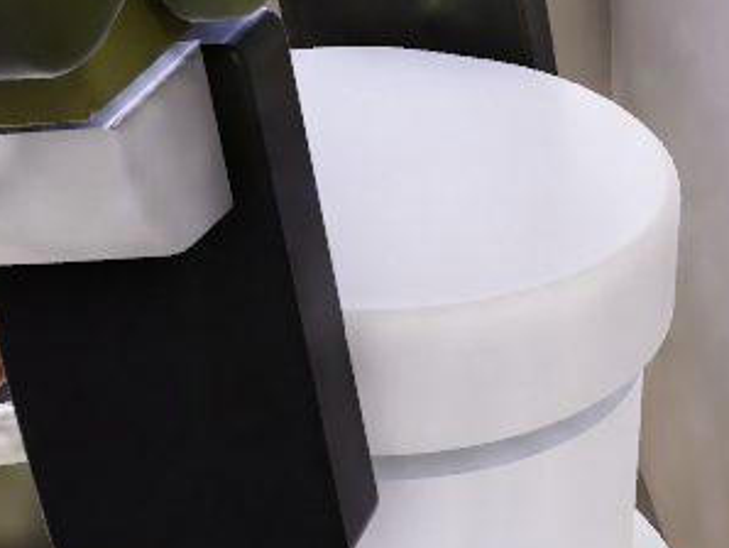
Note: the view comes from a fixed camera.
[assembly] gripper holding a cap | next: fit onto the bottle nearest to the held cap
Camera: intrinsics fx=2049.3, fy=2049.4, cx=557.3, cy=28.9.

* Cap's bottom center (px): (367, 286)
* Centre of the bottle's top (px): (377, 330)
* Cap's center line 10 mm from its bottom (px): (368, 168)
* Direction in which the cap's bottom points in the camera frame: [-0.04, 0.93, 0.37]
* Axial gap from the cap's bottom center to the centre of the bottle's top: 3 mm
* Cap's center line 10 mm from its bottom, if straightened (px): (368, 167)
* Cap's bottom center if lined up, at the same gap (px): (377, 295)
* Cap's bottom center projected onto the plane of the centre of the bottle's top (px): (366, 321)
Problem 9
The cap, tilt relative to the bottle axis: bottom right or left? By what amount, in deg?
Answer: 0 degrees
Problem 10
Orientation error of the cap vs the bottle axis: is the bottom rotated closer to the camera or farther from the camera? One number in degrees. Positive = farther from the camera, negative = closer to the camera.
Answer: 1
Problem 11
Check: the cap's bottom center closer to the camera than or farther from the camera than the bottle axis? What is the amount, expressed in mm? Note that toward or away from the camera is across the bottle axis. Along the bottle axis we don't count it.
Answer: Farther, 1 mm
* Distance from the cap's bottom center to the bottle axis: 2 mm
